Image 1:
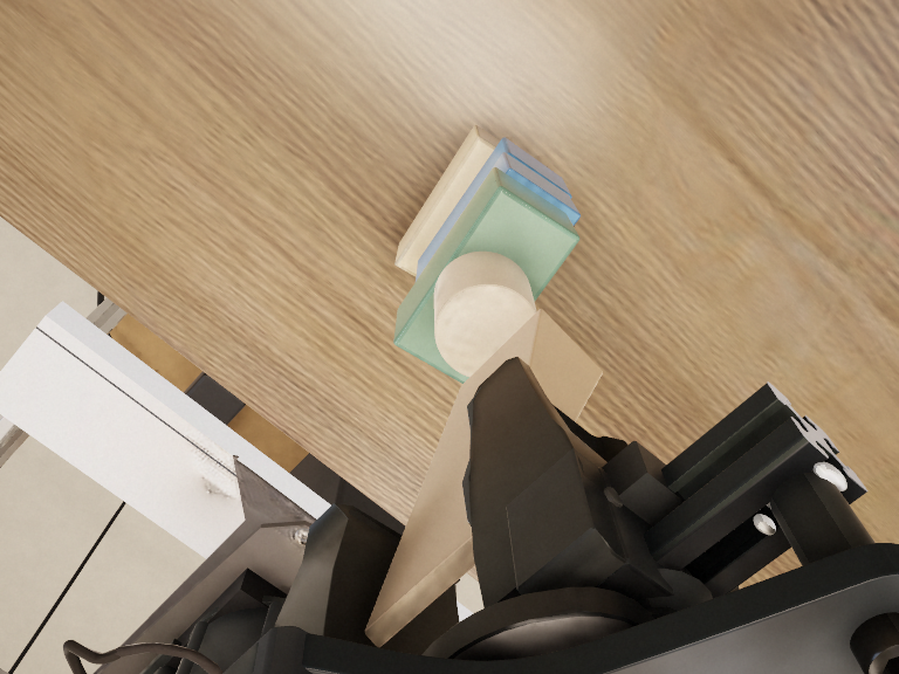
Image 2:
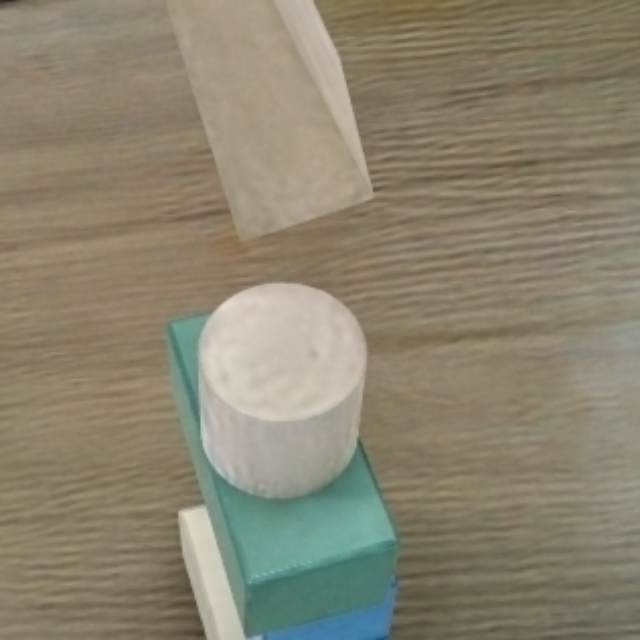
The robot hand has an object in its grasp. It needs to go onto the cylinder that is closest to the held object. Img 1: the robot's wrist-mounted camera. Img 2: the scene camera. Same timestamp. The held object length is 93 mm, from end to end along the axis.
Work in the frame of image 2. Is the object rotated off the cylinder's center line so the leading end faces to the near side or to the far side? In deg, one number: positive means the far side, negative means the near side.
6
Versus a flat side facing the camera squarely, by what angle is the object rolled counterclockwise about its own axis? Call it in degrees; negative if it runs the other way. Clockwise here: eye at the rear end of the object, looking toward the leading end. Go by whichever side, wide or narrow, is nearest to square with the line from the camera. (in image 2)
-9
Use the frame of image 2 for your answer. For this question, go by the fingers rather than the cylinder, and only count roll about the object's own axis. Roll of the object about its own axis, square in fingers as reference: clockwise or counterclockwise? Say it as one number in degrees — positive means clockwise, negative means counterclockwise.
-1
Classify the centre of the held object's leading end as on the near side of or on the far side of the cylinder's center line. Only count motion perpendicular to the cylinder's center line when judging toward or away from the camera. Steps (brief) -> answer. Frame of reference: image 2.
Image 2: leading end at (288, 153), cylinder at (281, 347)
Image 1: leading end at (528, 375), cylinder at (487, 333)
Let g be the gap along the axis, d the offset away from image 2's camera, and s the offset to the right in image 2
s ≈ -0.2 mm
In image 2 it looks 29.5 mm out along the axis: 0.54 g + 0.84 d = 29.5
In image 1 it looks 10.9 mm out along the axis: 0.38 g - 0.46 d + 0.8 s = 10.9
Solving: g = 40.3 mm, d = 9.2 mm
So: far side
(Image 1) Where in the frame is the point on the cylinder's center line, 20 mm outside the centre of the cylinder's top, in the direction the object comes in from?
(491, 363)
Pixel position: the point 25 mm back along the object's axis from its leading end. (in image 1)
(510, 410)
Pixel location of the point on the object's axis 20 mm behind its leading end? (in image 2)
(253, 71)
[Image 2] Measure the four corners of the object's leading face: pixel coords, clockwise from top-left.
(217, 102), (332, 66), (366, 209), (241, 244)
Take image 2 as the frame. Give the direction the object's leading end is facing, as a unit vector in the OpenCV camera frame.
[0.35, 0.45, 0.82]
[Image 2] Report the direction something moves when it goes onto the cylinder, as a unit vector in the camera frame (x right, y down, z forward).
[0.09, 0.55, 0.83]
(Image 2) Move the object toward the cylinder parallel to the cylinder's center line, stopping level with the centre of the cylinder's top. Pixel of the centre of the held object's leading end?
(282, 303)
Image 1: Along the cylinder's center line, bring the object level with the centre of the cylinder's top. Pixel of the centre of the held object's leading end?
(514, 313)
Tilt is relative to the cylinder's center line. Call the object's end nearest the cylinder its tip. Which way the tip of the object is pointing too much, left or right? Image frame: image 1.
It points too much to the right.
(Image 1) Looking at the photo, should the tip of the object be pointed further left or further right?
It should be pointed further left.
